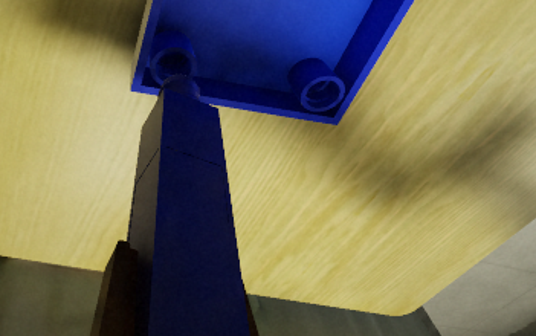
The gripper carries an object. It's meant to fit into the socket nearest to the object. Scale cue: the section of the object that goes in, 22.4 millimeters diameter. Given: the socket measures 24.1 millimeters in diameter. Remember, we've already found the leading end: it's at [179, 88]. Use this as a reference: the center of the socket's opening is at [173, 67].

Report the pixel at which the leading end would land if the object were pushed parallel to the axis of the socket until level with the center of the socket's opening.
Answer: [173, 57]
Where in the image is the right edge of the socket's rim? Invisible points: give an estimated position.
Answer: [191, 64]
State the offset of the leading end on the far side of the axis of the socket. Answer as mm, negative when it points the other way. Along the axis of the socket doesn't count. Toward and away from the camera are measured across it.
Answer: -8.0
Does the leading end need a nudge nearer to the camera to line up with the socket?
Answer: no
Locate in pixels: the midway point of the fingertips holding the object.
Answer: [173, 272]
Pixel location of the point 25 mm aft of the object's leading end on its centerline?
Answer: [178, 118]
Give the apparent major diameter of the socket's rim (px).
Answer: 37
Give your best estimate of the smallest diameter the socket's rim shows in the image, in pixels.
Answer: 31
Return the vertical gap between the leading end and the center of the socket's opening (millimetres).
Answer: 34.8
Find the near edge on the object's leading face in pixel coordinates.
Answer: [176, 73]
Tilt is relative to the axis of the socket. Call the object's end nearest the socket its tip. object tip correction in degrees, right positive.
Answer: -7
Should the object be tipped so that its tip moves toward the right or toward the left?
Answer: Its tip should move toward the left.
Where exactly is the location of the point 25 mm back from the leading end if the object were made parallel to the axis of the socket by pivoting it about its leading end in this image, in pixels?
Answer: [184, 117]
